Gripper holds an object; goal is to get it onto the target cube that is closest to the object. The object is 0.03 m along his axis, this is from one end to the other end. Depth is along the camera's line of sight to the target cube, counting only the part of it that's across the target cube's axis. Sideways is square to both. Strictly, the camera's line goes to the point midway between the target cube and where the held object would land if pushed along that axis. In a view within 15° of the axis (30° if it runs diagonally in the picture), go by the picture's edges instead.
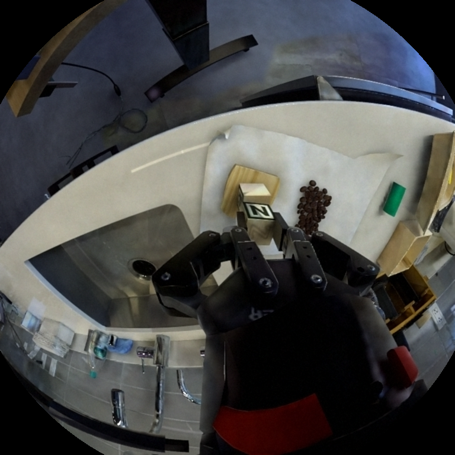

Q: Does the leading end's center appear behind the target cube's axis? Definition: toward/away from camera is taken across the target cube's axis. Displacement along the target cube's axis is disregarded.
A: yes
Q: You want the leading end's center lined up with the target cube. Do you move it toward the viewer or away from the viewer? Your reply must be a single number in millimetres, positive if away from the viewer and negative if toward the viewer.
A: -4.3
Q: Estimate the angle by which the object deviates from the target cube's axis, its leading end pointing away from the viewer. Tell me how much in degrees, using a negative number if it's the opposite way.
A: 0
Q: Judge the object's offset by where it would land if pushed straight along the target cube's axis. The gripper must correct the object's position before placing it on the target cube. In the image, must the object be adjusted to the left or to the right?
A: To the right
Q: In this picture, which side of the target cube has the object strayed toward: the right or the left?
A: It has strayed toward the left.
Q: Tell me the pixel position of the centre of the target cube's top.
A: (255, 207)
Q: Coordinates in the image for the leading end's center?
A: (252, 214)
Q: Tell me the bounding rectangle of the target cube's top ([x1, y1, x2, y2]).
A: [240, 194, 271, 219]
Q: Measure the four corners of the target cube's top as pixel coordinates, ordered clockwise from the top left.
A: (243, 194), (271, 195), (267, 219), (240, 219)
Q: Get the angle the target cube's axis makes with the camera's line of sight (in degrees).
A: 34 degrees
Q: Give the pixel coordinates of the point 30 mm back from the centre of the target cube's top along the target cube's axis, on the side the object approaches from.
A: (262, 224)
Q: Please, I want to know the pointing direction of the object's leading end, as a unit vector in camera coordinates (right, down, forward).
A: [-0.09, -0.61, 0.79]
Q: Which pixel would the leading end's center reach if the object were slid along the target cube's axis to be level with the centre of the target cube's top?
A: (251, 212)
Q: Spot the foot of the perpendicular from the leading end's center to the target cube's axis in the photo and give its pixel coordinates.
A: (256, 209)
